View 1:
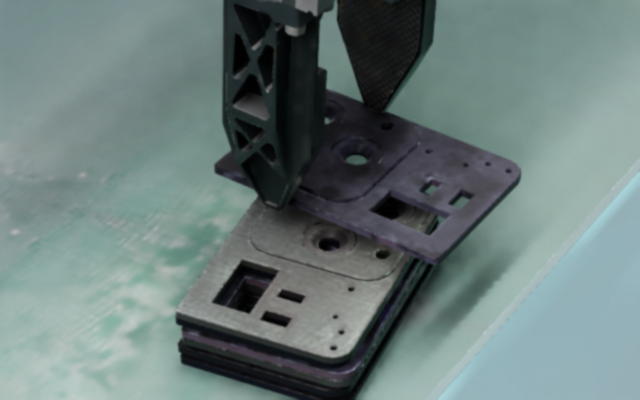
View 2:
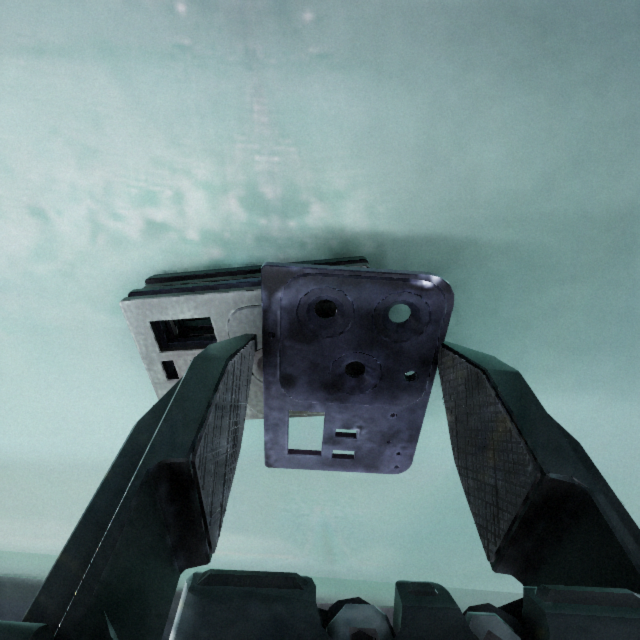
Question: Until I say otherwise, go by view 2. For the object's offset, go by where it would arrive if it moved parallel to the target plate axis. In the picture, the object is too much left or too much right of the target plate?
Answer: Too much right

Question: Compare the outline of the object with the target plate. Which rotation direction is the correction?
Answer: Counterclockwise

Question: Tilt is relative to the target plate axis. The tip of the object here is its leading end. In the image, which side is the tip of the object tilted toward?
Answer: Left

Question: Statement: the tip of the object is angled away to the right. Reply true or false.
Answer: false

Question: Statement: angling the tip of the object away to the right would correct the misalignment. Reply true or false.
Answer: true
